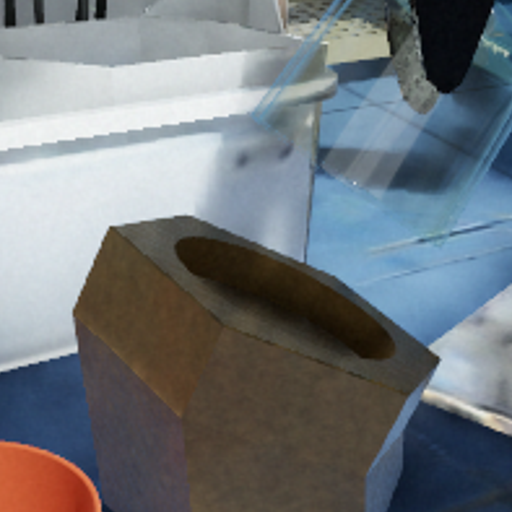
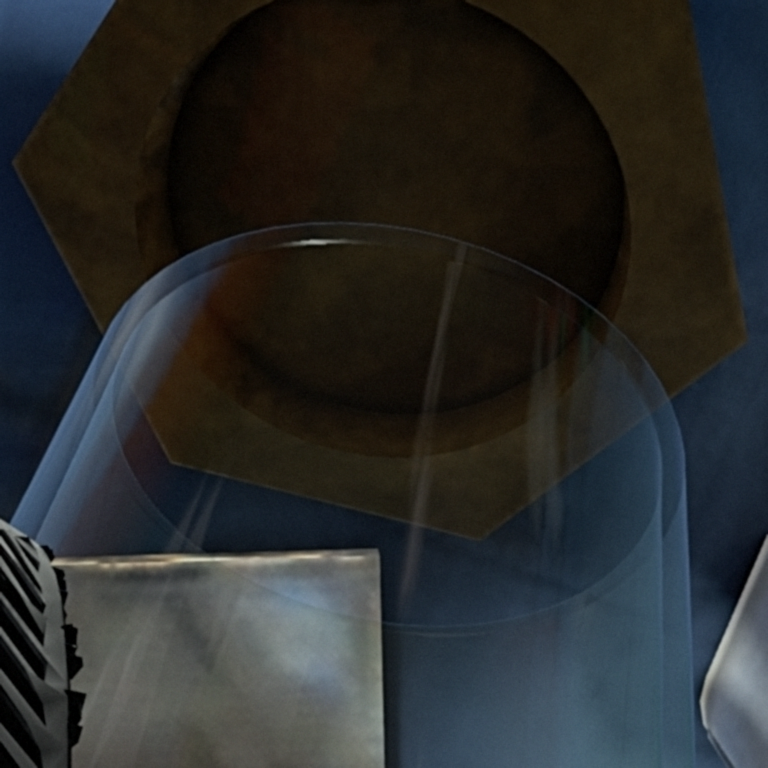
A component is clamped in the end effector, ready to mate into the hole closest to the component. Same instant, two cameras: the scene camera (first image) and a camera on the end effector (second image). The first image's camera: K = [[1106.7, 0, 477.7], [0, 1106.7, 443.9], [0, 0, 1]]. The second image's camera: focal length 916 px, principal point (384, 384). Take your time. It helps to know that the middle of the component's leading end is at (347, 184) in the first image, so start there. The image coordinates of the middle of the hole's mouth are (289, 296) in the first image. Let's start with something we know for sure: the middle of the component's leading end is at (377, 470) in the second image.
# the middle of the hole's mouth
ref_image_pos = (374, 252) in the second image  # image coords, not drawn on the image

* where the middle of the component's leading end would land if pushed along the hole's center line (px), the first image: (296, 287)
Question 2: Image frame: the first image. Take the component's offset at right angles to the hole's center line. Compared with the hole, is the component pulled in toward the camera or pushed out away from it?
Pushed out
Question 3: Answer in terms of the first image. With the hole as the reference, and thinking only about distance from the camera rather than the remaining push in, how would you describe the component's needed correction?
Closer to the camera
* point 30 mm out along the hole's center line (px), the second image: (336, 340)
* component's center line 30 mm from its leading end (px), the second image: (328, 686)
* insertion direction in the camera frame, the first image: [-0.48, 0.83, 0.29]
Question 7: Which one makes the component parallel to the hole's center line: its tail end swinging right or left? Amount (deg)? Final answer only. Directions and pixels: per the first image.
left, 7 degrees
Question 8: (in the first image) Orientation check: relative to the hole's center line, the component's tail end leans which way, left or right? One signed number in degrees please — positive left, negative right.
-7
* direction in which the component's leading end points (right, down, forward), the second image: [0.17, -0.68, 0.72]
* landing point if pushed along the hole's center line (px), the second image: (416, 330)
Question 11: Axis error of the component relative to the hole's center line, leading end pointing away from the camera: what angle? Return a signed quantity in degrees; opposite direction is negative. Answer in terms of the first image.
-10
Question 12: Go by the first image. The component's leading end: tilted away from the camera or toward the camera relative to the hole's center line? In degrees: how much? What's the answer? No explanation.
toward, 10 degrees
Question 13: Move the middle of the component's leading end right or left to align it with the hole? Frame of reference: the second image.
left
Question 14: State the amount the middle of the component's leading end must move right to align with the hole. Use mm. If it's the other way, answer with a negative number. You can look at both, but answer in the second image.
-10.4
